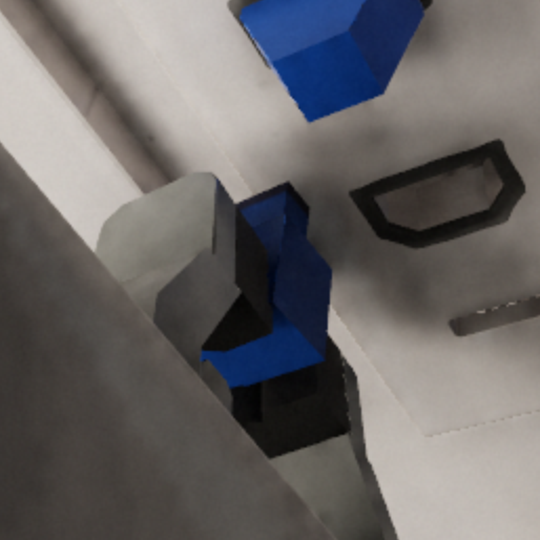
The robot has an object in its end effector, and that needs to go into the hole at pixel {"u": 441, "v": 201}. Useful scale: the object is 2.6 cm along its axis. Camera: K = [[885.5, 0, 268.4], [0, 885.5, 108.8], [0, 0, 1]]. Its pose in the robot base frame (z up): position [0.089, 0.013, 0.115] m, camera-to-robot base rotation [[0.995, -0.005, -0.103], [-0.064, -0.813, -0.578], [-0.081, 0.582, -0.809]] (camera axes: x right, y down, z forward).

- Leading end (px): [257, 218]
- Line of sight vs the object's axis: 44°
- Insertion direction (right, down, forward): [0.08, -0.58, 0.81]
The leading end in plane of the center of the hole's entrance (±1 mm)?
Yes
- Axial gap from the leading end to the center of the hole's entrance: 0.9 mm
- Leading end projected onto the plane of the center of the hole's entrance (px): [258, 214]
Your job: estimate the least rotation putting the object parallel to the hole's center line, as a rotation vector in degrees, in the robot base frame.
[0, 2, 0]
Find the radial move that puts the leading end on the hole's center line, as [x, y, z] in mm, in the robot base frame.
[27.6, 2.8, 0.0]
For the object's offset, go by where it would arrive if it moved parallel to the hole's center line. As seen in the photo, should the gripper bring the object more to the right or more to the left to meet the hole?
It should bring it more to the right.
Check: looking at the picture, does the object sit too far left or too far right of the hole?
Too far left
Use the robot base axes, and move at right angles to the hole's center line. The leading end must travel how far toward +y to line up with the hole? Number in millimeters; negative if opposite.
+2.8
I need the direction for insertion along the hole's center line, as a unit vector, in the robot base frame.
[0.00, 0.00, -1.00]
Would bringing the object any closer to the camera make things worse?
No
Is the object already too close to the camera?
No
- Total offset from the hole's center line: 27.8 mm
